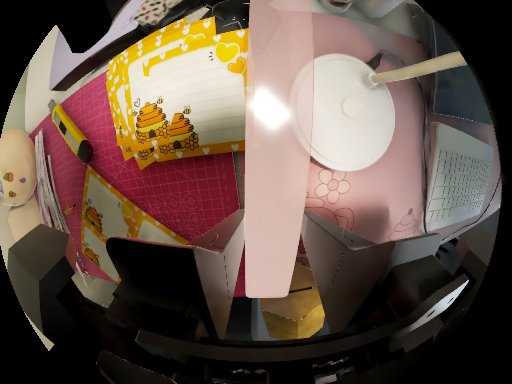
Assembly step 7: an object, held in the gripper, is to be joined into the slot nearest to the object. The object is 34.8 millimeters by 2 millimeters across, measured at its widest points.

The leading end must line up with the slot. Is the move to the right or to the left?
Right

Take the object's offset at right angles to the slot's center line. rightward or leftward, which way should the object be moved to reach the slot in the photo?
rightward

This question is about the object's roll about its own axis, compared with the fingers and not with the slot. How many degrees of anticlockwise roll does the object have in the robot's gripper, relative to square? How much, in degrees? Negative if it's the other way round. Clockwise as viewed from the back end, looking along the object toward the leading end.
1

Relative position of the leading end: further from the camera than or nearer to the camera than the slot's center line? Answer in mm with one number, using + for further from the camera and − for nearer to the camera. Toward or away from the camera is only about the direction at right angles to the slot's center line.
-3.9

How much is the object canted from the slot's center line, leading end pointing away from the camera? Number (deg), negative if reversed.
1

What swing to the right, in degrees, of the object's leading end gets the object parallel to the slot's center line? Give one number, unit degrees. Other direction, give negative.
11

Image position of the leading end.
(266, 297)

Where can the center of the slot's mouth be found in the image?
(292, 291)

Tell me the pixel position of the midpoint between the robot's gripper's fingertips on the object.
(270, 218)

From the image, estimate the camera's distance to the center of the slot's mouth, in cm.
16.3 cm

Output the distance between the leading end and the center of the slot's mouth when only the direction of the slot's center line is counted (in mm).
3.0 mm

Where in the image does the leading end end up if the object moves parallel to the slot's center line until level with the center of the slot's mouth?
(267, 299)

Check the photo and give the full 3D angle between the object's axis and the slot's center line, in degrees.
11°
